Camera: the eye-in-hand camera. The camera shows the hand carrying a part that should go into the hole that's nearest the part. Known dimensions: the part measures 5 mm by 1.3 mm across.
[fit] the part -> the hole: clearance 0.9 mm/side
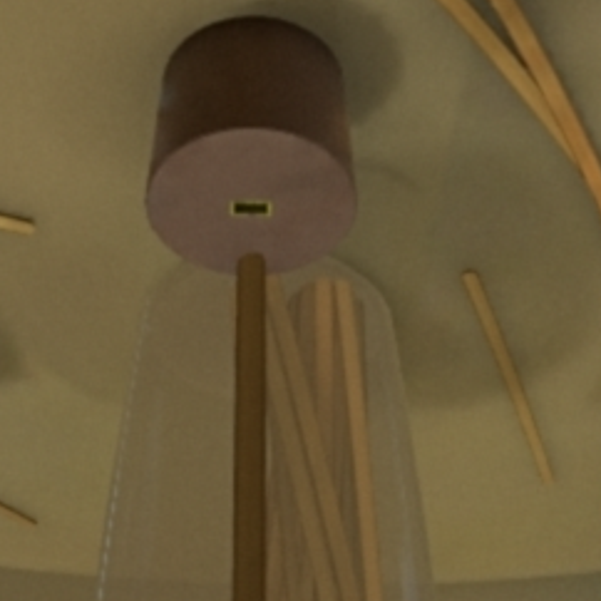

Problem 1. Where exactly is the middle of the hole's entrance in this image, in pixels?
[251, 208]

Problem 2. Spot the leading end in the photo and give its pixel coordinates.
[251, 254]

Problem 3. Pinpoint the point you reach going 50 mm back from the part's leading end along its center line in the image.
[250, 503]

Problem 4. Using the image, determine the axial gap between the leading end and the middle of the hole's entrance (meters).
0.017 m

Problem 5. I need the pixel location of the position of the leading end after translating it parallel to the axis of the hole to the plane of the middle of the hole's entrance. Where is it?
[252, 194]

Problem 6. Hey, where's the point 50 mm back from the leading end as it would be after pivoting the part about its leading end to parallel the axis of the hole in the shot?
[249, 490]

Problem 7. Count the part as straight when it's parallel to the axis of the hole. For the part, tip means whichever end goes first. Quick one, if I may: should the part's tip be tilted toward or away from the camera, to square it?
Away

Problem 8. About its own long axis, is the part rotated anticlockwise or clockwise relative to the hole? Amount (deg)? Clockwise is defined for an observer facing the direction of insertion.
Can't tell exactly from this view: somewhere between 6° anticlockwise and 39° anticlockwise. I'd look again from closer, or from another side.

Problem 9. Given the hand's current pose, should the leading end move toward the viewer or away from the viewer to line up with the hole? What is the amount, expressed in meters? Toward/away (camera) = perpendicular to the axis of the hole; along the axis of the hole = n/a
away, 0.004 m
